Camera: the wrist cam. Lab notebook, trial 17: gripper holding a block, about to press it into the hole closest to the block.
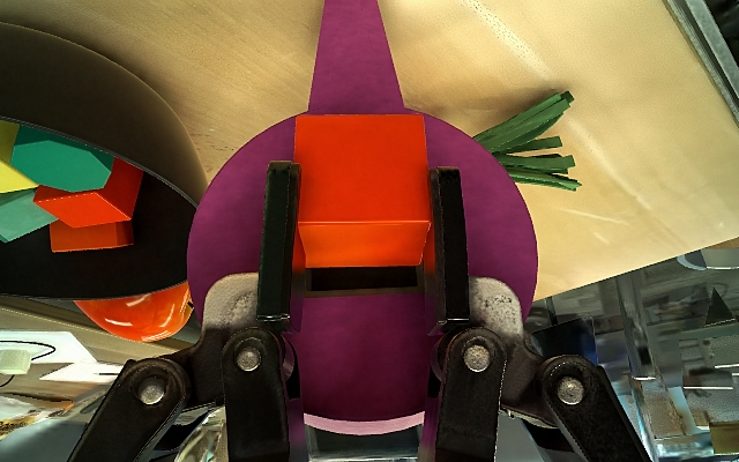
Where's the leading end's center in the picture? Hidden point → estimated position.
(360, 217)
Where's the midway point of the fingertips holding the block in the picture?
(362, 177)
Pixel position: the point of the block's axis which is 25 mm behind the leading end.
(360, 170)
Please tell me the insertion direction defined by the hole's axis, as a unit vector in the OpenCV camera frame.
[-0.01, 0.46, 0.89]
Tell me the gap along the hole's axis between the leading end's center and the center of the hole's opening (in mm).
9 mm
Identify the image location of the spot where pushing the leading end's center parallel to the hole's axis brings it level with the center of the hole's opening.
(361, 231)
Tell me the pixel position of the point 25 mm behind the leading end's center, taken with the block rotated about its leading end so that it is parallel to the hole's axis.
(360, 168)
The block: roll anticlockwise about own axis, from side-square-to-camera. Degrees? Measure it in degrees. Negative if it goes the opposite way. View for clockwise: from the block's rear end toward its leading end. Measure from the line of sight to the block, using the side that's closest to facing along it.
1.1
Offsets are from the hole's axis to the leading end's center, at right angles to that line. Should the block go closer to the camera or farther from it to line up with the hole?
Closer
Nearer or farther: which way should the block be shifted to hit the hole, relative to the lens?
Nearer
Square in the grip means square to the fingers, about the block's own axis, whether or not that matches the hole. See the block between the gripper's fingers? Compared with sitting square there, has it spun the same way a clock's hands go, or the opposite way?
It has spun the opposite way to a clock's hands, by 1.6°.
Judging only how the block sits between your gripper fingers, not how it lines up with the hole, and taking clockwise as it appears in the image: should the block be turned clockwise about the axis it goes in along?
Yes
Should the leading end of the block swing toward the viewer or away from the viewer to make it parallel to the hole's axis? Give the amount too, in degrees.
Toward, 1.2°
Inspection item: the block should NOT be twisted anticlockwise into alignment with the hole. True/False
False
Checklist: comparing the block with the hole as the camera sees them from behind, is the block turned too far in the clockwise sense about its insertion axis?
Yes
